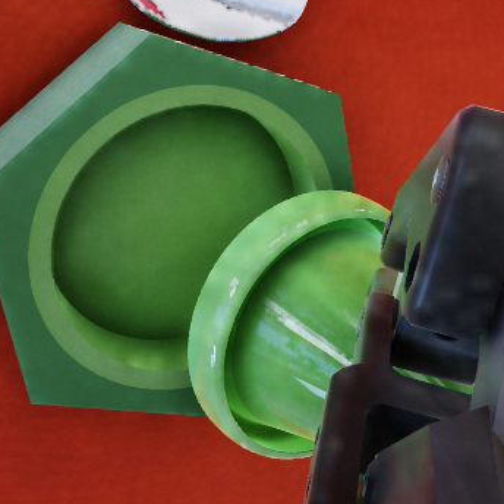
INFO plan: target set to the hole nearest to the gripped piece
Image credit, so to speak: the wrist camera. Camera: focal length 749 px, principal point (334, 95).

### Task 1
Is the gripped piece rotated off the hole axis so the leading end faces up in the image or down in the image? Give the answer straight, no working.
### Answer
Up
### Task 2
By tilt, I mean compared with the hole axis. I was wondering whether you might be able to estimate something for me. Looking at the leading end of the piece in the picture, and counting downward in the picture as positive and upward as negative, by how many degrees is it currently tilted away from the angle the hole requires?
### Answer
-2°
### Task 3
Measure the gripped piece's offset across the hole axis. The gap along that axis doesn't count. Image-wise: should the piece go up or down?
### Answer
Up
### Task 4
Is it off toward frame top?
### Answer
No
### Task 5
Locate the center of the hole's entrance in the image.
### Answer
(196, 240)
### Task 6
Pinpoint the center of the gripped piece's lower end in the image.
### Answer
(306, 315)
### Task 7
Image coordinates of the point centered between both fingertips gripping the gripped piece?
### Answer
(386, 371)
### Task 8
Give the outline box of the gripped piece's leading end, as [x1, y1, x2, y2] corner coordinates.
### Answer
[185, 189, 405, 439]
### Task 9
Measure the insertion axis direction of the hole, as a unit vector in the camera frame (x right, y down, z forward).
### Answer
[-0.44, -0.16, 0.88]
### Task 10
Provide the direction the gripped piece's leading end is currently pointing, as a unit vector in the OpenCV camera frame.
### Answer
[-0.57, -0.18, 0.80]
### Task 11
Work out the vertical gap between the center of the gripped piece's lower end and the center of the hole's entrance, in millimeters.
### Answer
10.6 mm
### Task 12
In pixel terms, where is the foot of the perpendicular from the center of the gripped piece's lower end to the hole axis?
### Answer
(207, 254)
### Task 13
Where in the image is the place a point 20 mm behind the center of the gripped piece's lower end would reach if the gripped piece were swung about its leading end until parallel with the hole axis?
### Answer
(340, 349)
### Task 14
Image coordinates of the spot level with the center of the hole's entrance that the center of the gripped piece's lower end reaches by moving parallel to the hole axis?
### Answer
(290, 299)
